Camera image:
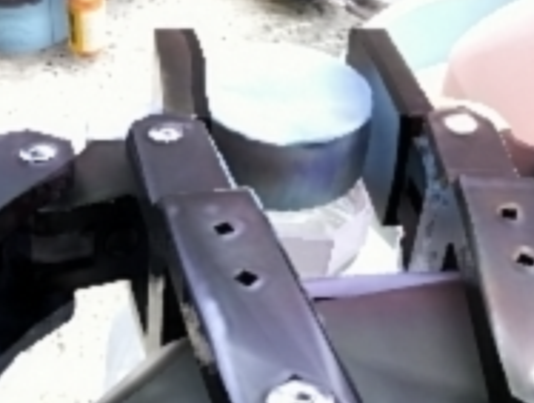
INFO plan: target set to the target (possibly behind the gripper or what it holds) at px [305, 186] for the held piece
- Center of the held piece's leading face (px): [274, 154]
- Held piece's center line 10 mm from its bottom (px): [281, 109]
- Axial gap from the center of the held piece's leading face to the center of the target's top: 7 mm
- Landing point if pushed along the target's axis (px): [271, 182]

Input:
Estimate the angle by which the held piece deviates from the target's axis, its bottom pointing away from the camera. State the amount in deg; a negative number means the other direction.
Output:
-9

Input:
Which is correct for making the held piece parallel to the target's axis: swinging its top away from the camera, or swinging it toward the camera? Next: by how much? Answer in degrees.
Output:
Toward, 9 deg

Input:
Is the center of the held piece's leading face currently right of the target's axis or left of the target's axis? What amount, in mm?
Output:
Left, 6 mm

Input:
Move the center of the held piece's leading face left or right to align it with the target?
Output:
Right
